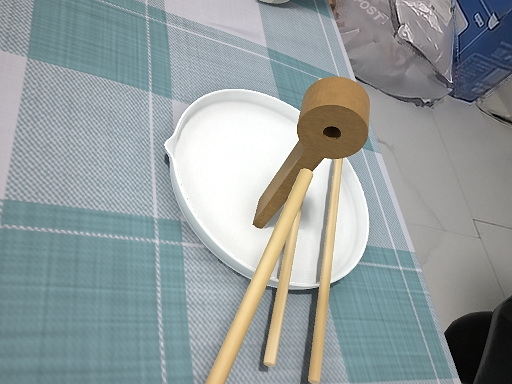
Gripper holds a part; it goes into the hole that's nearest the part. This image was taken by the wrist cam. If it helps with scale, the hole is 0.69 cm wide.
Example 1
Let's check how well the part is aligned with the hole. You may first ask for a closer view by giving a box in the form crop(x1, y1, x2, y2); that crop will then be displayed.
crop(250, 70, 420, 240)
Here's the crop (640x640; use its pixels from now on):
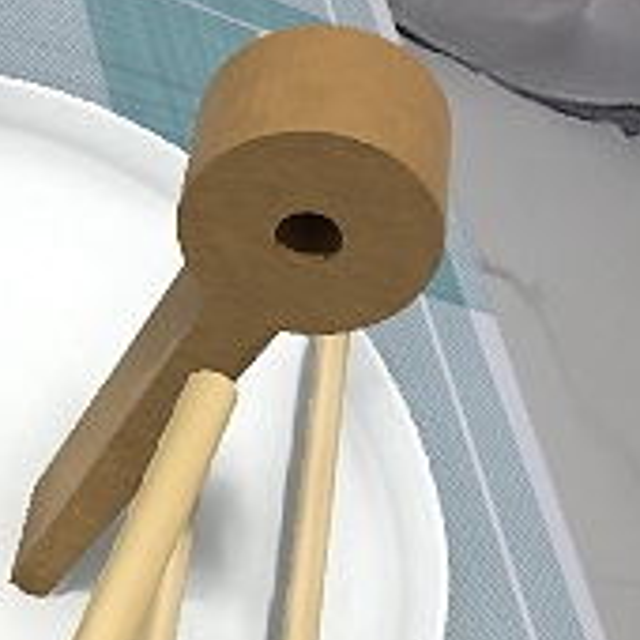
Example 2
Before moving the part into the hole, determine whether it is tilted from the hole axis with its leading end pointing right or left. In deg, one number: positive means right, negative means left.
12
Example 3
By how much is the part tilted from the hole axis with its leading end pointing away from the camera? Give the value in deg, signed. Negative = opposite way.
-13
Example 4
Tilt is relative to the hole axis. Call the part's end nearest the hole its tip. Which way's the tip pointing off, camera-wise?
Toward the camera.
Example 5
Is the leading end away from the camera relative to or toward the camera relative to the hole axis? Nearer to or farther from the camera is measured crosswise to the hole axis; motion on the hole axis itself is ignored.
toward
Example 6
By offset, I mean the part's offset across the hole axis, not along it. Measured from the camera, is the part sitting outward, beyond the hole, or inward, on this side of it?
Inward
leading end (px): (215, 384)
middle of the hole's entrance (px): (308, 238)
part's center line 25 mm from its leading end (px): (116, 612)
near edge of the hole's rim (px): (312, 211)
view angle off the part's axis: 59 deg
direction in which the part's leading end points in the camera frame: [0.39, -0.80, 0.45]
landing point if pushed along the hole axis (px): (247, 205)
